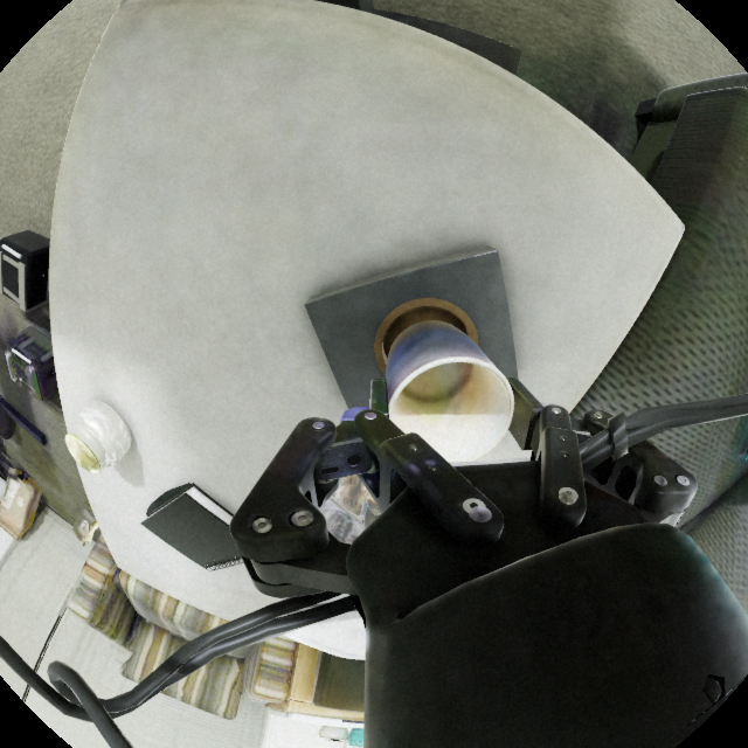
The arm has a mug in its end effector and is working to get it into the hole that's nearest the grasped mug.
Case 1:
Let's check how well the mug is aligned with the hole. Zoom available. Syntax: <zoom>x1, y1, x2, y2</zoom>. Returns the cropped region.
<zoom>300, 260, 520, 480</zoom>
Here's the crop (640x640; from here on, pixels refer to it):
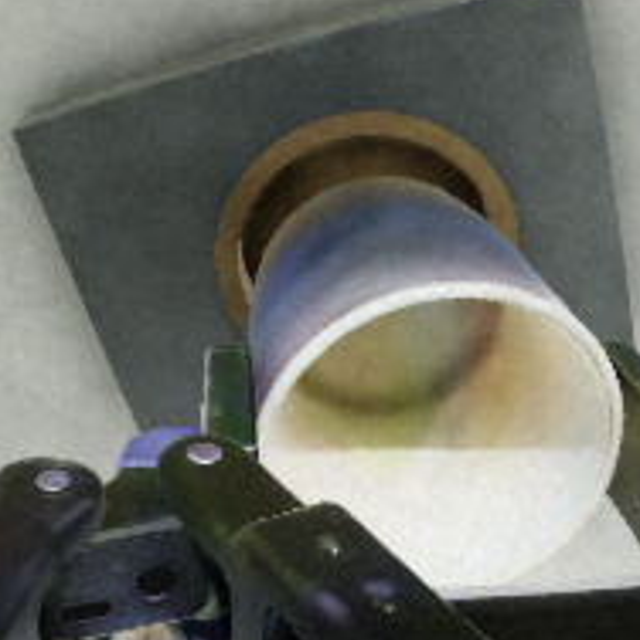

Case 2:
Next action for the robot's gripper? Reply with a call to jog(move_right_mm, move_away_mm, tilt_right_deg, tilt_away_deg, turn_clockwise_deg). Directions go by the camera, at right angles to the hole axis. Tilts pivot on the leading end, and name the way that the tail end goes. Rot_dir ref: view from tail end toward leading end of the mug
jog(-0.5, 0.8, -4, 2, 0)
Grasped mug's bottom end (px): (377, 292)
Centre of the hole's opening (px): (368, 259)
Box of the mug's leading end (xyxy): [255, 175, 496, 398]
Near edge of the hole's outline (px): (342, 138)
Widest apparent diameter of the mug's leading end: 245 px
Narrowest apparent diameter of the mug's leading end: 220 px
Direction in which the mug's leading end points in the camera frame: [-0.01, -0.44, 0.90]
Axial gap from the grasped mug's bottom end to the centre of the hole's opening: 19.2 mm
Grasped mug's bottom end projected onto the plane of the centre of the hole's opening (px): (370, 256)
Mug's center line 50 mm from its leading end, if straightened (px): (403, 420)
